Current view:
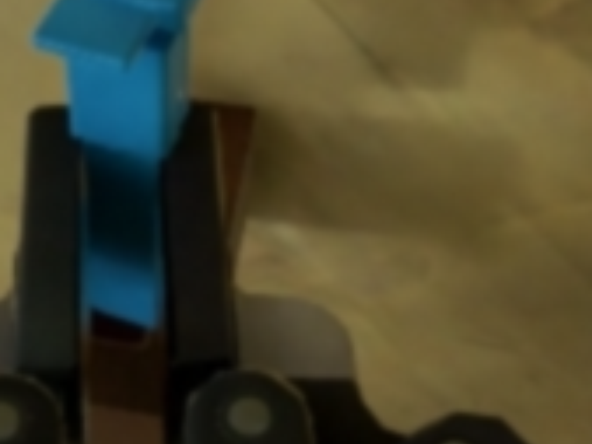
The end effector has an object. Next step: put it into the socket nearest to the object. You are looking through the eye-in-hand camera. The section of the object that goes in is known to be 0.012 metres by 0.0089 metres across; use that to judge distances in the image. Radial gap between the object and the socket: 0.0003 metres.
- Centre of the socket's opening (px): [107, 311]
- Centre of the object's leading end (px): [136, 297]
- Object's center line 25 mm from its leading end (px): [133, 184]
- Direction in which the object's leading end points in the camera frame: [0.03, 0.58, 0.81]
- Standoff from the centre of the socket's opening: 7.3 mm
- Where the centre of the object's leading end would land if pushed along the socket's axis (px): [138, 325]
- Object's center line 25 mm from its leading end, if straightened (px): [131, 183]
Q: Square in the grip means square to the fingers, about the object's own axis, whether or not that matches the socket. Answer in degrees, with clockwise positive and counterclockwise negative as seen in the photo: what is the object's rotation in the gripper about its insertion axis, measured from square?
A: +23°
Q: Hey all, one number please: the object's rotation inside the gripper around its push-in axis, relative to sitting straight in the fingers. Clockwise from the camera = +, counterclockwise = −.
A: 23°
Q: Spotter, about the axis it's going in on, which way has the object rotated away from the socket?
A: Clockwise
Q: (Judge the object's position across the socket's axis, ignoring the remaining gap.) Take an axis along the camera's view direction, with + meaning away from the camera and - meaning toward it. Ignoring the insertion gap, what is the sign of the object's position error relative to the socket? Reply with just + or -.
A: -
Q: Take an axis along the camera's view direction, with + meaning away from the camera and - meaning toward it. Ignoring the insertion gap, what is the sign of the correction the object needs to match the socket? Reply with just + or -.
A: +
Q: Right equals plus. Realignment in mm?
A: -4.4 mm
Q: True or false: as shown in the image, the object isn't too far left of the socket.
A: True
